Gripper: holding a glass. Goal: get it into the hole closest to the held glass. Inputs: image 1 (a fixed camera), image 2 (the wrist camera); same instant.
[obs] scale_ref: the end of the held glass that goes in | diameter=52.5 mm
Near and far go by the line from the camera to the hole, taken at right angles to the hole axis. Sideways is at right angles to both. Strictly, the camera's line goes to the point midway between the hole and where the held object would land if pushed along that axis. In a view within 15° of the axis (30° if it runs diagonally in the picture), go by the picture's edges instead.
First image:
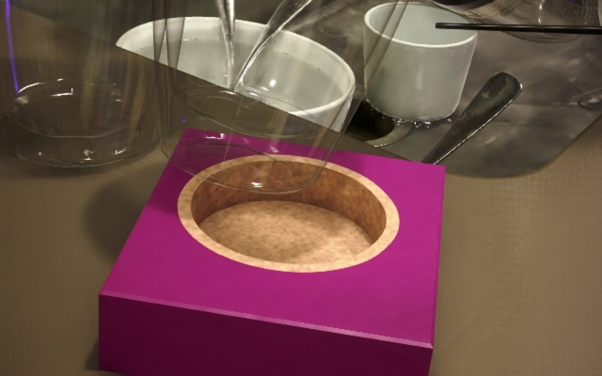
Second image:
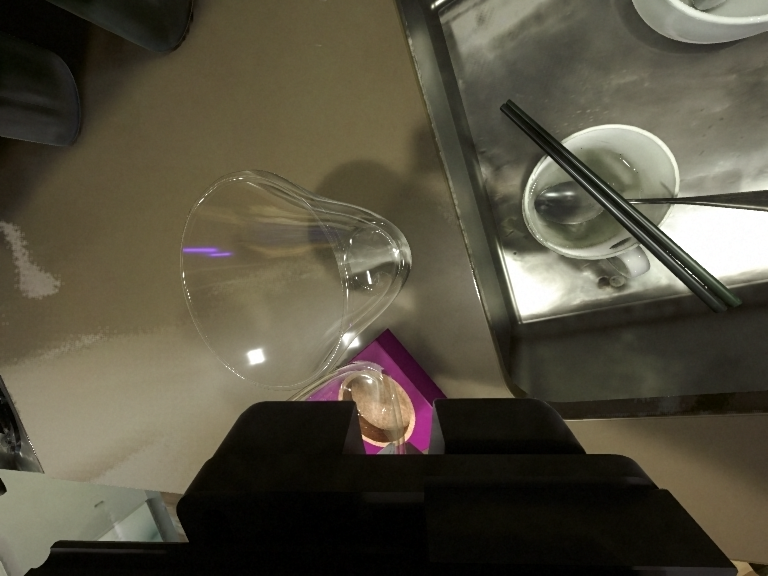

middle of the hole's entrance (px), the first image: (288, 208)
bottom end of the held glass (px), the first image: (236, 165)
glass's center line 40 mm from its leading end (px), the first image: (268, 33)
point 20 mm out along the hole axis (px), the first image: (295, 146)
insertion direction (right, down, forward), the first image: [-0.09, 0.86, 0.50]
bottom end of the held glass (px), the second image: (364, 388)
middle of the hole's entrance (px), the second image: (374, 409)
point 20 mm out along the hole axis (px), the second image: (362, 426)
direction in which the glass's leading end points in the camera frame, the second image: [0.17, -0.17, 0.97]
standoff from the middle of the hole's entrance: 6 mm
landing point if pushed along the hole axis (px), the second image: (368, 384)
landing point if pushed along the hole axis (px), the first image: (235, 182)

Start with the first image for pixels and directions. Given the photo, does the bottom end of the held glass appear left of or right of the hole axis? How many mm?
left, 16 mm

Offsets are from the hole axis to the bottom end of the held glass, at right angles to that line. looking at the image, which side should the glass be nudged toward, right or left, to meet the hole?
right

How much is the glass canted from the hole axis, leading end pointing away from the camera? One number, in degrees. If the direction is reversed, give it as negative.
-10

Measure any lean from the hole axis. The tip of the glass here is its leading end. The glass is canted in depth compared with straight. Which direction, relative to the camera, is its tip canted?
Toward the camera

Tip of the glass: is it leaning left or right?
Left.

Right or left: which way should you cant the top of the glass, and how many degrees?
Left, 8 degrees

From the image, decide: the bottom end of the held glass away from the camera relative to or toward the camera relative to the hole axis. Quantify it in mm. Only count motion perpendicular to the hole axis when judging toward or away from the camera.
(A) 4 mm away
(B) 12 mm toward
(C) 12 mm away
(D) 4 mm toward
C

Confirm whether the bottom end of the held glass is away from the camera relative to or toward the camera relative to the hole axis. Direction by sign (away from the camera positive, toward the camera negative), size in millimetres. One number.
12

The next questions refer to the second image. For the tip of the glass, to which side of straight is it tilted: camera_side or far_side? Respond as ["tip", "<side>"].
["tip", "far_side"]
